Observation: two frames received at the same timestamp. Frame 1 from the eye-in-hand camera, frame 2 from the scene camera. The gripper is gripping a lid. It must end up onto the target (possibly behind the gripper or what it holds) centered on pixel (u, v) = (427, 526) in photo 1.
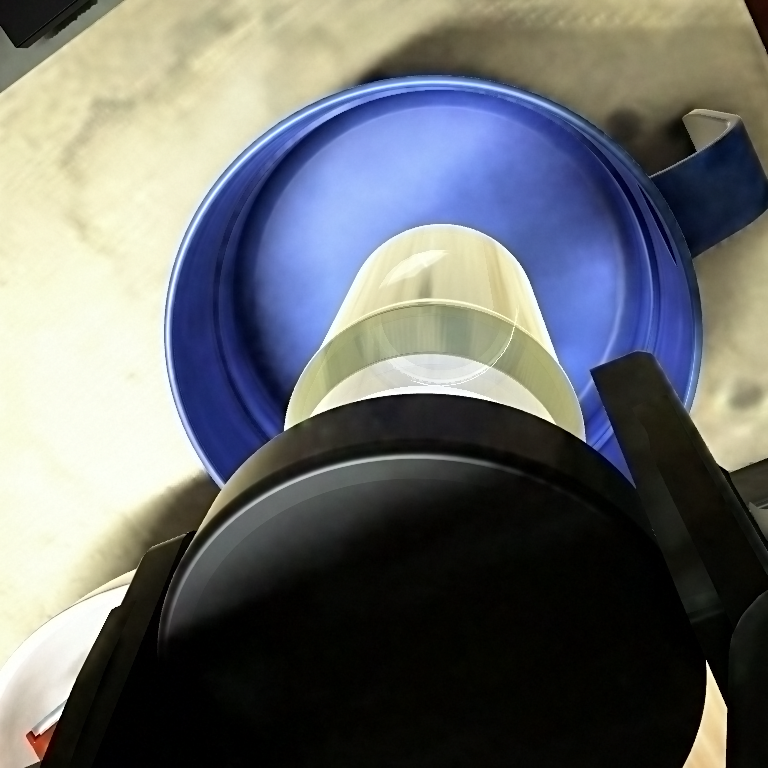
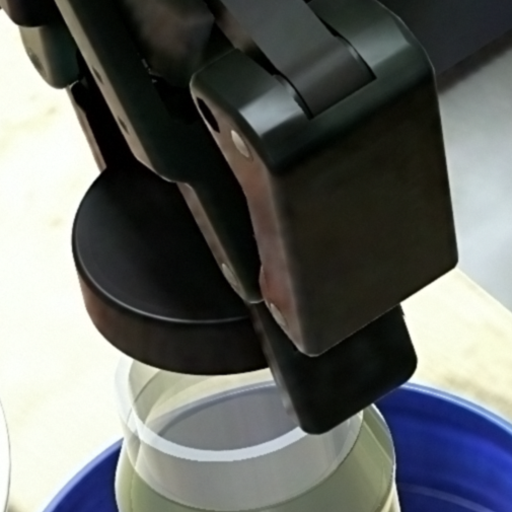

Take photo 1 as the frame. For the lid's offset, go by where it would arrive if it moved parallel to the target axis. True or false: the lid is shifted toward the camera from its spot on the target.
True
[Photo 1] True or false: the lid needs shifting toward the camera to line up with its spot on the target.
False
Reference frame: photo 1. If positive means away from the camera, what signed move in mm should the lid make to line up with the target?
+4 mm
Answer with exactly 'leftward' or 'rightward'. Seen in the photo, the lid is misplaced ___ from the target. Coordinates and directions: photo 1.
rightward
